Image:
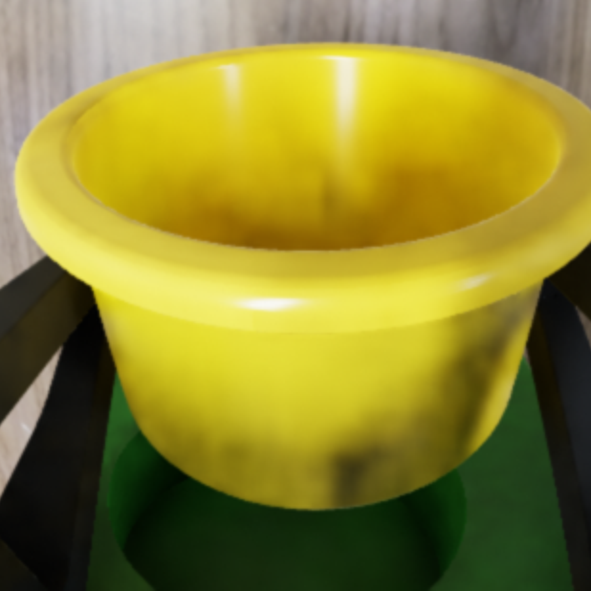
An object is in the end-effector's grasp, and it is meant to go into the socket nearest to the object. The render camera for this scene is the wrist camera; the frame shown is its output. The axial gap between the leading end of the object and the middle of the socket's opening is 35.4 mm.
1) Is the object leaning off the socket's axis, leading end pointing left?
No
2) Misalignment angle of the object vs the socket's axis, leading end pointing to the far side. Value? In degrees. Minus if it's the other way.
5
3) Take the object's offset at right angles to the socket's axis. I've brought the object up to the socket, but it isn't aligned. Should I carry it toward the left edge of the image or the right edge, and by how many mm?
The left edge, 3 mm
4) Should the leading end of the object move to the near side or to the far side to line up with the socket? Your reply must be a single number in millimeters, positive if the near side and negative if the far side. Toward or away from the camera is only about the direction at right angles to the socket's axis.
0
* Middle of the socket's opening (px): (288, 489)
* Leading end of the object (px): (318, 364)
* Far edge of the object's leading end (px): (324, 262)
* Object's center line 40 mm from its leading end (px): (316, 162)
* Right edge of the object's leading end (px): (505, 359)
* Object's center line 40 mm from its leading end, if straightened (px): (337, 155)
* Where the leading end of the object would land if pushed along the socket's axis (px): (304, 492)
